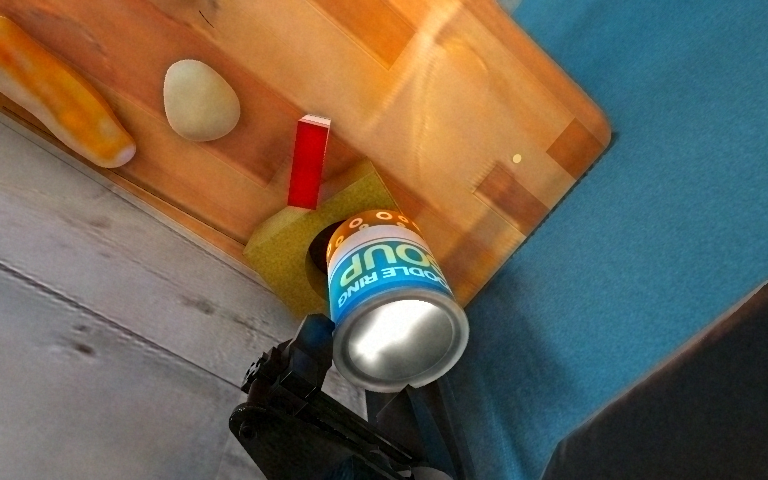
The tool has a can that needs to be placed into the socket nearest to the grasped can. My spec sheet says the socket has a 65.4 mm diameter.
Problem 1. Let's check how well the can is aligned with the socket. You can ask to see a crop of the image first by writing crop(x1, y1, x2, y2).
crop(260, 140, 500, 380)
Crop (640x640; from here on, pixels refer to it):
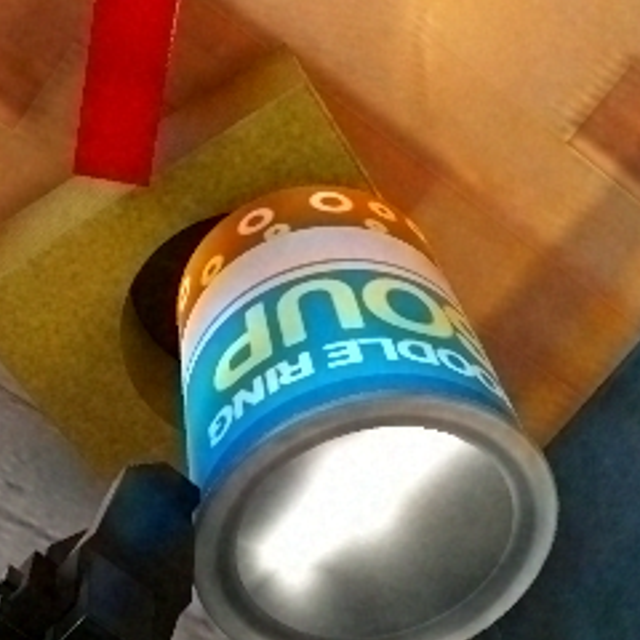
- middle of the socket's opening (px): x=253, y=334
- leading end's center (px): x=310, y=304
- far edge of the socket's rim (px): x=276, y=445
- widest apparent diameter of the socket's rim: 262 px
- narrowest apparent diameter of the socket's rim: 236 px
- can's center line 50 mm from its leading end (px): x=347, y=435
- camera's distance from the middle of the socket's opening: 26.4 cm
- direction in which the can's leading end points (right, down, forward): [-0.16, -0.49, 0.85]
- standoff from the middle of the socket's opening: 7.9 mm
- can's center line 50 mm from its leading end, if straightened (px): x=338, y=404
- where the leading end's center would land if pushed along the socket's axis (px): x=307, y=292
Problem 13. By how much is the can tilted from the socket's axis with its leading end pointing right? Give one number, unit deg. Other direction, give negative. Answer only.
-1
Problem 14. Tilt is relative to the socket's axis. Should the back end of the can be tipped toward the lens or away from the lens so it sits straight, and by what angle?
Toward the lens, 9°
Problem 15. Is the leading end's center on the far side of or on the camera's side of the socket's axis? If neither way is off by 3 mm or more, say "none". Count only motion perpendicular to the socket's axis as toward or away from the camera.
camera's side
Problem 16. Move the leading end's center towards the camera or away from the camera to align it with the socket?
away
